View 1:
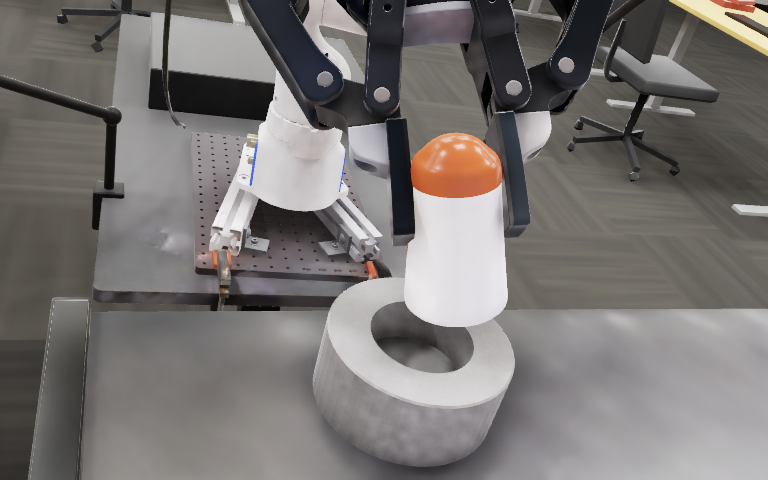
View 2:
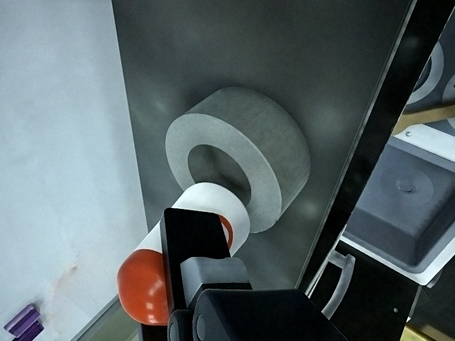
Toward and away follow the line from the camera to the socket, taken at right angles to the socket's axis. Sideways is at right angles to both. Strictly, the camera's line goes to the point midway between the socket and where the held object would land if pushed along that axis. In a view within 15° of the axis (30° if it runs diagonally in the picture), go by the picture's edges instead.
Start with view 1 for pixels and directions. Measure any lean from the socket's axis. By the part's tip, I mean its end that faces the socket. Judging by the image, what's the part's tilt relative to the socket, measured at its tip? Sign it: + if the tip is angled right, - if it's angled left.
16.5°

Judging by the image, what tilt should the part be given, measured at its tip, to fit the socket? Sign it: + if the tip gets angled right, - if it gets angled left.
-16.5°

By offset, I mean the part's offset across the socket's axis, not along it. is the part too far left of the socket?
no

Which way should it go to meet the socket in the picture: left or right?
Left

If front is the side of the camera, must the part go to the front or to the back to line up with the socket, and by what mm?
To the front, 12 mm.
